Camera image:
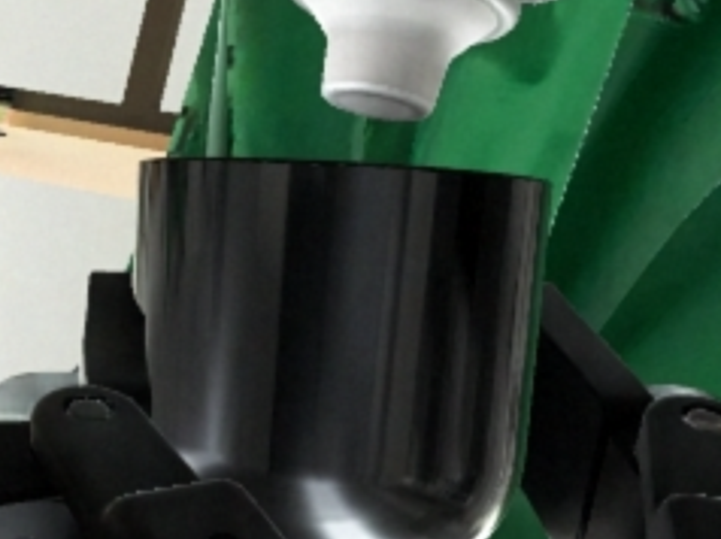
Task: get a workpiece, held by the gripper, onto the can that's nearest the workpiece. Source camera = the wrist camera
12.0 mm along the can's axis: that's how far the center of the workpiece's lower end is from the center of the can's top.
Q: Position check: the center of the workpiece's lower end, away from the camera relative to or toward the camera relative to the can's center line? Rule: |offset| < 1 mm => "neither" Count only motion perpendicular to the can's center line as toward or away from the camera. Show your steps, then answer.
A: Leading end at (338, 173), can at (375, 107)
Gap along the axis ≈ 12.0 mm
Pushed straight on, it lands at (358, 86)
Its miss has a component of 17.0 px toward the camera
Scale that way ≈ 1.84 px/mm
Offset = 17.0 / 1.84 = 9.2 mm
Answer: Toward
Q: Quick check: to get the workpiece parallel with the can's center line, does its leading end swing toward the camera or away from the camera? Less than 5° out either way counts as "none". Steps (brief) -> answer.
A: If it were straight, the workpiece would be seen about 79° from end-on
It's seen about 87° from end-on
Its back end leans 87 - 79 = 8° away from the camera, so its leading end points toward the camera
Answer: Away
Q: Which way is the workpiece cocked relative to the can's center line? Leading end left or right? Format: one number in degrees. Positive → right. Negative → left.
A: -9
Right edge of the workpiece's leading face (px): (550, 183)
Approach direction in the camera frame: [0.23, -0.97, 0.05]
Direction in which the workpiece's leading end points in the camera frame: [0.06, -1.00, -0.05]
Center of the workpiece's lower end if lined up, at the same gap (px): (356, 189)
